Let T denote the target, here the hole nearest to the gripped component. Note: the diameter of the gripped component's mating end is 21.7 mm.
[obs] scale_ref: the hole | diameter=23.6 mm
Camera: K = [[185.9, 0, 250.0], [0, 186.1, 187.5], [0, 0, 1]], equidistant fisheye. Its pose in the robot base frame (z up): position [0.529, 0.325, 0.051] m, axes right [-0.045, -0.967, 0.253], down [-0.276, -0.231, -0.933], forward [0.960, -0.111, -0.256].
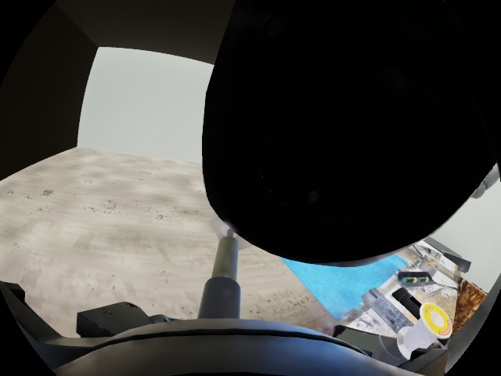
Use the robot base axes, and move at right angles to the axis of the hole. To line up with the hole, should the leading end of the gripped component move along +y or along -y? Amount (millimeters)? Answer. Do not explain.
0.2 mm +y
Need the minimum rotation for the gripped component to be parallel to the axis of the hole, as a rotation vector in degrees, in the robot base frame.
[0, 4, 1]
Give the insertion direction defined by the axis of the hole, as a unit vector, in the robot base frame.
[1.00, 0.00, 0.00]
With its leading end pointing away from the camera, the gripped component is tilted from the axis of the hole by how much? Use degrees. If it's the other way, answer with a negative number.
-3
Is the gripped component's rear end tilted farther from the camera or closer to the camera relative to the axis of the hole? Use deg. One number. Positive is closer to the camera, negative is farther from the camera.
-3
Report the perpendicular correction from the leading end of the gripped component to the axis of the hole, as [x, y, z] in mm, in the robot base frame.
[0.0, 0.2, 0.2]
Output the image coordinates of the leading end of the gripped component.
[230, 231]
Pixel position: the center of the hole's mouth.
[230, 229]
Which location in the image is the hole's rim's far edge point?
[229, 237]
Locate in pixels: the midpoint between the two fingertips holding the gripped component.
[215, 336]
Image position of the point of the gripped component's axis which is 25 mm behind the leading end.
[228, 243]
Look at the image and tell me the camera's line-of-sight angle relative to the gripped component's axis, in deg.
33
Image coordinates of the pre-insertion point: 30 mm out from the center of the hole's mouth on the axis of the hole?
[229, 242]
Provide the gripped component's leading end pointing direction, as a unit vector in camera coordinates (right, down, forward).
[-0.01, -0.33, 0.94]
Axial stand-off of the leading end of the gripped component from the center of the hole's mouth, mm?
Unclear at this size: roughly 0 to 9 mm. A closer look would settle it.
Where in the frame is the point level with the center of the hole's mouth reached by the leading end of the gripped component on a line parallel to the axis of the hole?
[230, 229]
